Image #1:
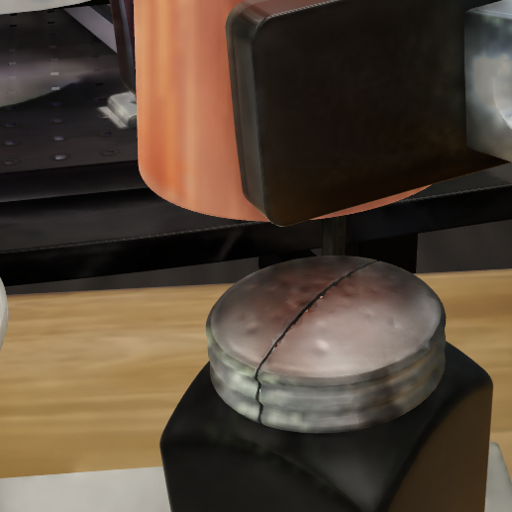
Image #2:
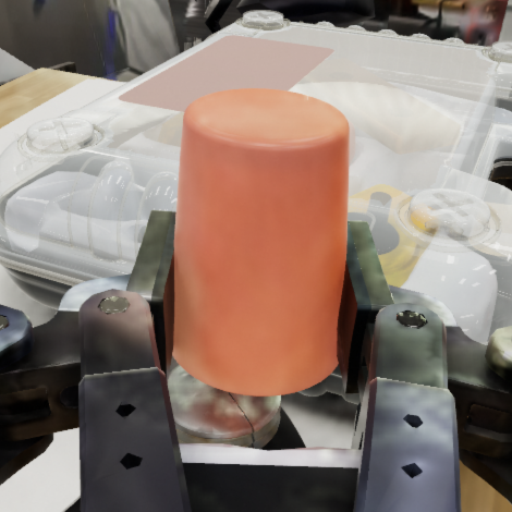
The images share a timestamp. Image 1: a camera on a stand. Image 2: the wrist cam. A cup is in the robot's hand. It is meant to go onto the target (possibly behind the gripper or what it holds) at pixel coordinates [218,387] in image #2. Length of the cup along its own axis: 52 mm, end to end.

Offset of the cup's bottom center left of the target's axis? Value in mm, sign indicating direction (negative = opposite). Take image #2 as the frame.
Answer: -8
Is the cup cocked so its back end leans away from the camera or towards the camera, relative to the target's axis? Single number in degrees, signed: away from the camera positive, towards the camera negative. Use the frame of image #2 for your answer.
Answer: +1
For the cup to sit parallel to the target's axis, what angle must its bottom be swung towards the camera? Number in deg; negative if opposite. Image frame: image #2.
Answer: -1
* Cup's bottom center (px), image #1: (300, 151)
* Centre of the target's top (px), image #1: (333, 292)
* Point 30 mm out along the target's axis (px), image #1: (331, 56)
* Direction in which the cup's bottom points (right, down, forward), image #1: [0.07, 0.78, 0.63]
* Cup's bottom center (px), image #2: (255, 338)
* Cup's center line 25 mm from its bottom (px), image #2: (259, 243)
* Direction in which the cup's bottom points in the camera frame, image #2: [-0.04, 0.78, 0.62]
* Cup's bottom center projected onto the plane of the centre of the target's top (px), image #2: (253, 387)
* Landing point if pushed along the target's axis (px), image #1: (303, 264)
